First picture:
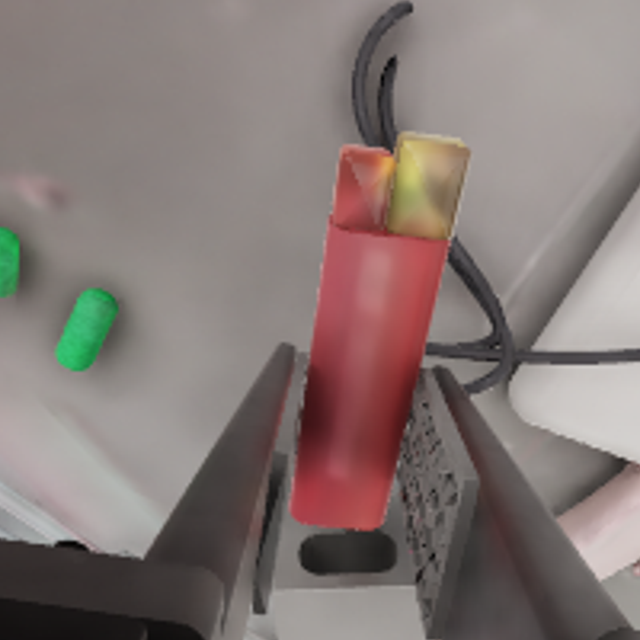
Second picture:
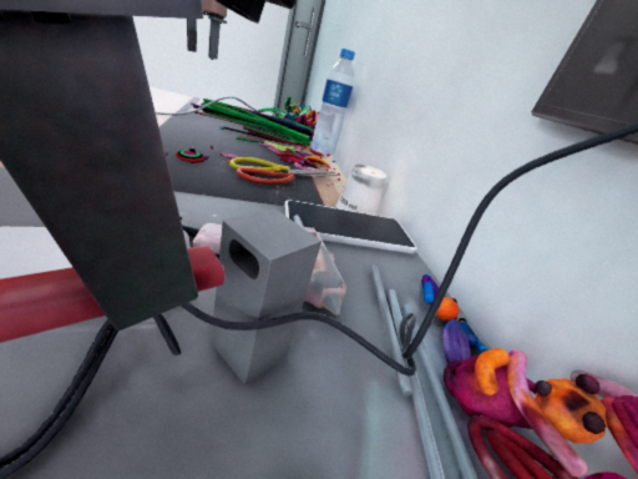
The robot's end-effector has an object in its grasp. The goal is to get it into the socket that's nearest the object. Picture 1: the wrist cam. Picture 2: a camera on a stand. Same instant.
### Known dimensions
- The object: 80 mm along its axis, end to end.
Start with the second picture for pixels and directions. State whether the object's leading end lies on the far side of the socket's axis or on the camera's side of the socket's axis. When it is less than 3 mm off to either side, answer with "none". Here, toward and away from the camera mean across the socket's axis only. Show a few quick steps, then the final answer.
The second picture: leading end at [215, 264], socket at [243, 259]
The first picture: leading end at [336, 513], socket at [348, 552]
Let g be the gap along the axis, d the offset away from the second picture's camera, and s the offset downward in the second picture
s ≈ -1.6 mm
In the second picture it looks 11.6 mm out along the axis: 0.85 g + 0.52 d = 11.6
In the first picture it looks -2.4 mm across the axis (right is positive): 0.69 d - 0.72 s = -2.4
Solving: g = 16.8 mm, d = -5.1 mm
Final answer: Camera's side

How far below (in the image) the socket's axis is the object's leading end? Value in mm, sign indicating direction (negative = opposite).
-1.6

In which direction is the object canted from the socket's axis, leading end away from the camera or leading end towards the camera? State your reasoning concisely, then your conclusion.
If it were straight, the object would be seen about 64° from end-on
It's seen about 70° from end-on
Its tail end leans 70 - 64 = 6° away from the camera, so its leading end points towards the camera
Final answer: Towards

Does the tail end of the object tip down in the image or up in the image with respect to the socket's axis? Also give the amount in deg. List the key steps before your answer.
Leading end at [215, 264]
50 mm back along its center line: [61, 296]
If it were straight, that would be at [67, 313]
The difference has a component of 18.4 px up in the image
At about 3.22 px/mm, that's 18.4 / 3.22 = 5.7 mm
Its tail end leans asin(5.7 / 50) = 7° that way, so its leading end points down in the image
Final answer: Up, 7°
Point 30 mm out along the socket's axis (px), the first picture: [346, 451]
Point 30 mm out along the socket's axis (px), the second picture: [181, 280]
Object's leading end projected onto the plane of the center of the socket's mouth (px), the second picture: [247, 253]
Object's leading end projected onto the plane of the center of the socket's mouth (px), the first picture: [337, 568]
